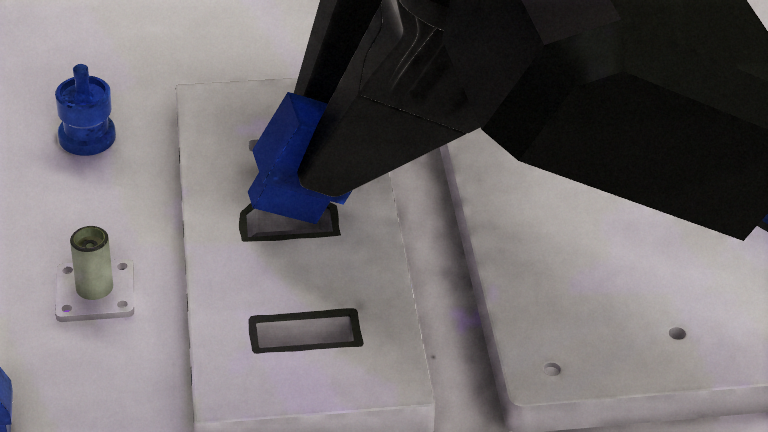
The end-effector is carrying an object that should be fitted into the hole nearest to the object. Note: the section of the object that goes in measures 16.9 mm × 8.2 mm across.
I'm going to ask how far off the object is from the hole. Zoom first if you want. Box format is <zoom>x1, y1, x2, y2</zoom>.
<zoom>180, 120, 340, 280</zoom>
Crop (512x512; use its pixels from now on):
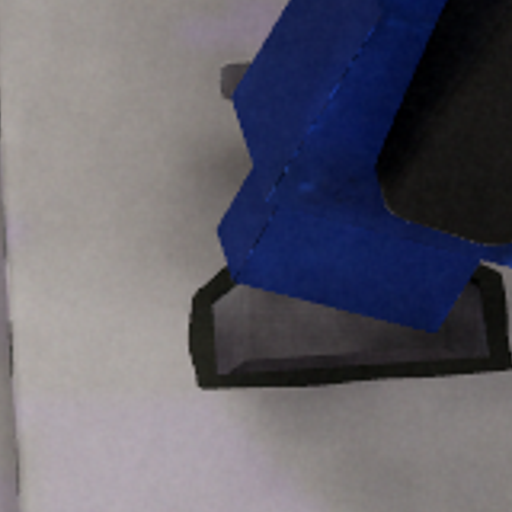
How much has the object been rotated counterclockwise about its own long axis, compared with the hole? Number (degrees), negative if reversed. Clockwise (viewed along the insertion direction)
+8
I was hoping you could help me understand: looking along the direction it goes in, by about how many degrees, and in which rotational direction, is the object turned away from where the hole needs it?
8° counterclockwise
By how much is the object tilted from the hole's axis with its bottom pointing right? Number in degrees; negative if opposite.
-28
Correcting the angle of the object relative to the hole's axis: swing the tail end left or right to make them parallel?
Left
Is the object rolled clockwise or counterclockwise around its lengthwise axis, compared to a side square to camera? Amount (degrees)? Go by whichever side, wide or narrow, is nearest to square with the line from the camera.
Counterclockwise, 31°
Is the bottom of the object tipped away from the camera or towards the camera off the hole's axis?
Towards
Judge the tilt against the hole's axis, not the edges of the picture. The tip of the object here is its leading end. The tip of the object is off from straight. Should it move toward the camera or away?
away
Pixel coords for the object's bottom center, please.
(323, 272)
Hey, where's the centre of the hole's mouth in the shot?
(348, 315)
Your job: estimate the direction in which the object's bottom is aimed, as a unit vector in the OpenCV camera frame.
[-0.48, 0.73, 0.49]
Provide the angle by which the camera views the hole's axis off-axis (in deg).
49°
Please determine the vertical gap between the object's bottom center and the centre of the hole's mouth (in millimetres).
4.1 mm
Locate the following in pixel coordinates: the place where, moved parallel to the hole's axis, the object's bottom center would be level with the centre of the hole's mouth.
(324, 315)
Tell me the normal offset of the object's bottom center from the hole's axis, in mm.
1.7 mm
